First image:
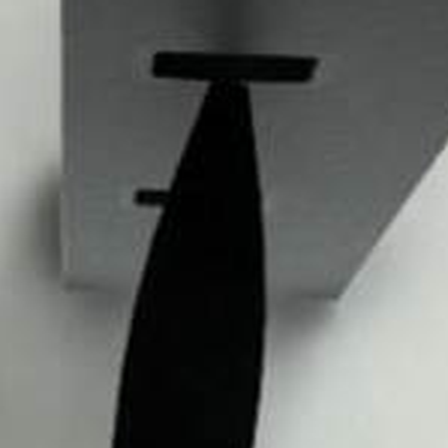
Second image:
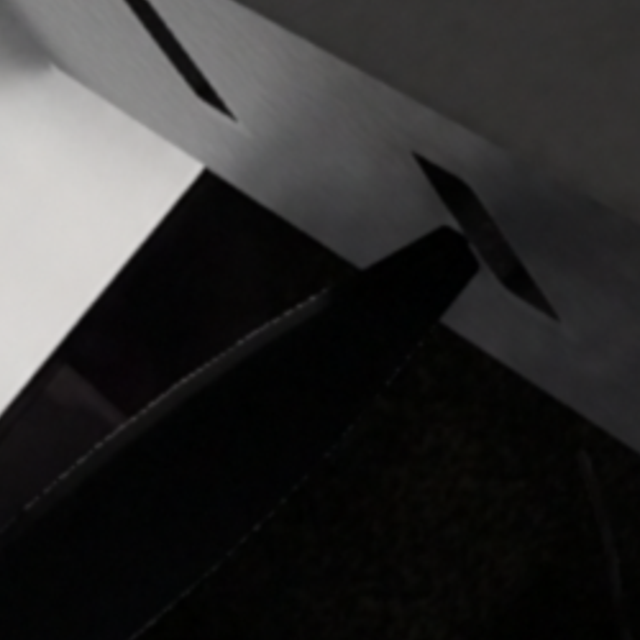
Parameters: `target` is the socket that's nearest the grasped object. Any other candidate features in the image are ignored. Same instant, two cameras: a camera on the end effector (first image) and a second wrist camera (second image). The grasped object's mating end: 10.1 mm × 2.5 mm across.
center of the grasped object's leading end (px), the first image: x=228, y=84
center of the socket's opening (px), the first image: x=233, y=68
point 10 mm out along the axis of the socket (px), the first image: x=229, y=173
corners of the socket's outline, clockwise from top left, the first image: x=153, y=50, x=320, y=56, x=309, y=84, x=149, y=79
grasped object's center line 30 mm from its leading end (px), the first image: x=192, y=398
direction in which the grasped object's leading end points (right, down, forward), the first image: [0.12, -0.99, 0.05]
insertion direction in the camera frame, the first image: [0.04, -1.00, 0.05]
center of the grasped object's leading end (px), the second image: x=464, y=244
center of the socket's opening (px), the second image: x=485, y=236
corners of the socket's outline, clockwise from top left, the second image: x=404, y=145, x=467, y=182, x=564, y=326, x=501, y=286
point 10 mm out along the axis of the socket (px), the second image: x=383, y=336
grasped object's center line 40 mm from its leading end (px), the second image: x=27, y=624
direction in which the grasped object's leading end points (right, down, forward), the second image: [0.75, -0.64, 0.17]
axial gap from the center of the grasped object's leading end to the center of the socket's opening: 0.1 cm
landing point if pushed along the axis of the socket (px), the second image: x=478, y=230
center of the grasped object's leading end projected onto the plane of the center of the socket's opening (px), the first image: x=229, y=70
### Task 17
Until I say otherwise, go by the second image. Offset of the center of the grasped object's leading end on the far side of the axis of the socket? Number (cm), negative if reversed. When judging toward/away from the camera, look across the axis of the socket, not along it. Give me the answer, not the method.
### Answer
0.0
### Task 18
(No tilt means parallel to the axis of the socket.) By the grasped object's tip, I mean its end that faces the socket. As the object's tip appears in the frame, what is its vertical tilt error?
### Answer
Tip tilted down
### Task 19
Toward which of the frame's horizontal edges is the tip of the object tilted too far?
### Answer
Toward the bottom edge
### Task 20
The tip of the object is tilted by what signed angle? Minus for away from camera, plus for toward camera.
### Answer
-3°
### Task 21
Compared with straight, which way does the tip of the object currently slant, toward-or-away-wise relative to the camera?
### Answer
Away from the camera
